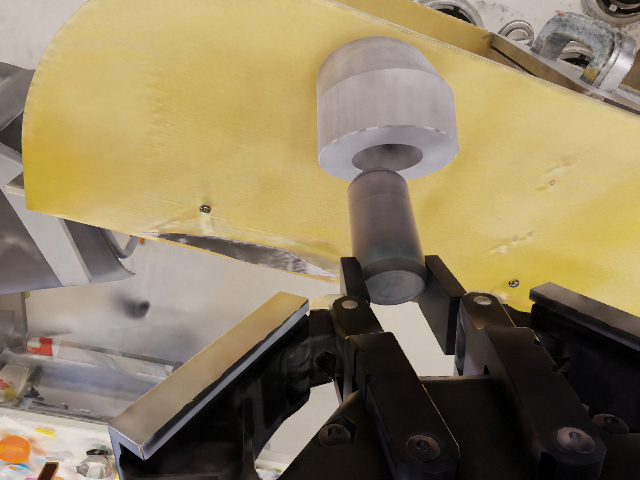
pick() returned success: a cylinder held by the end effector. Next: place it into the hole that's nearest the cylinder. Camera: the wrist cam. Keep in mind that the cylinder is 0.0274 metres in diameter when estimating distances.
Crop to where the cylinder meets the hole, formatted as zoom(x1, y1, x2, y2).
zoom(280, 120, 510, 350)
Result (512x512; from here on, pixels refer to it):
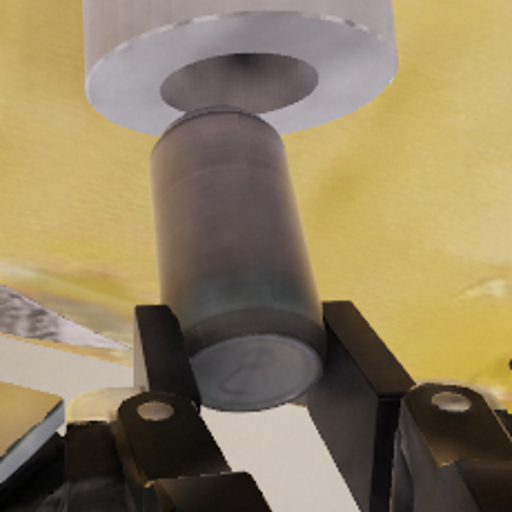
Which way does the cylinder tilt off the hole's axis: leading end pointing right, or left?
Left
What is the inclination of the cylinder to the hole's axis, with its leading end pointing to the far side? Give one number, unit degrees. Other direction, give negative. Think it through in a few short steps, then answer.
If it were straight, the cylinder would be seen about 70° from end-on
It's seen about 44° from end-on
Its tail end leans 70 - 44 = 26° to the near side, so its leading end points to the far side
So: +26
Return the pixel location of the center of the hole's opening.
(238, 87)
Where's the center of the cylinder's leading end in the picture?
(214, 150)
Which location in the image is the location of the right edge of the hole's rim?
(319, 80)
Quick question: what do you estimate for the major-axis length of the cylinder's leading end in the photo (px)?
124
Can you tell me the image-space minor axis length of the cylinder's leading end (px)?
89
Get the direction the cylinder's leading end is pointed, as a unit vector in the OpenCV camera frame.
[-0.03, -0.76, 0.65]
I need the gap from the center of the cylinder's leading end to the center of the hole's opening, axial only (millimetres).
13.0
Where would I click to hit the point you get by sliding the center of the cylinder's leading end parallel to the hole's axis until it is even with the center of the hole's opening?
(211, 90)
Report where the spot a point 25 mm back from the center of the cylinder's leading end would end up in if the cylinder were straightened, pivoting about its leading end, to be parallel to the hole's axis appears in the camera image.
(220, 271)
